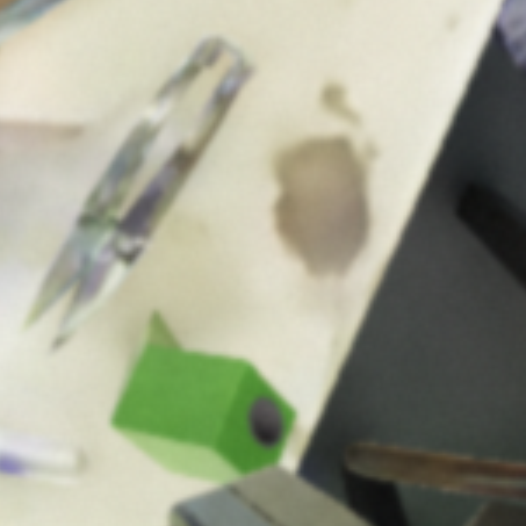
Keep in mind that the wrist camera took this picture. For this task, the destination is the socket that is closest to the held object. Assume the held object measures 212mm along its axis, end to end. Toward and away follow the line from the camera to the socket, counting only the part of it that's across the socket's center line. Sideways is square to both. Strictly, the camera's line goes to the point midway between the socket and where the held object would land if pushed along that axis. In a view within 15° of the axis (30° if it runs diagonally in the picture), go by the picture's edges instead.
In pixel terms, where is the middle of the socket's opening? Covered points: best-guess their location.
(266, 423)

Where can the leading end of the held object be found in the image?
(352, 457)

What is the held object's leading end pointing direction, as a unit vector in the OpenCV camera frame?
[-0.91, 0.00, 0.42]

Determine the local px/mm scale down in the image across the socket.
3.6

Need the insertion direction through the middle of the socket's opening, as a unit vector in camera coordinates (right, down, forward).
[-0.91, 0.00, 0.41]

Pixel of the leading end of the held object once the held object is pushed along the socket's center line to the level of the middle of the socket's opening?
(259, 440)

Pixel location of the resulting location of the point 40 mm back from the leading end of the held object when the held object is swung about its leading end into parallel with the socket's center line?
(501, 479)

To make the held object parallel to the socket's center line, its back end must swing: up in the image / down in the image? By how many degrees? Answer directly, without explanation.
0 degrees

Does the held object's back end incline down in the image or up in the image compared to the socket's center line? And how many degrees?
0 degrees

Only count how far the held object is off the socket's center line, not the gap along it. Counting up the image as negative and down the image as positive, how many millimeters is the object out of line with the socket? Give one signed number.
+5.2 mm

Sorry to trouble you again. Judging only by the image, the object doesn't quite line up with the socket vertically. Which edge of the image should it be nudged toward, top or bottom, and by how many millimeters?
Top, 5.2 mm
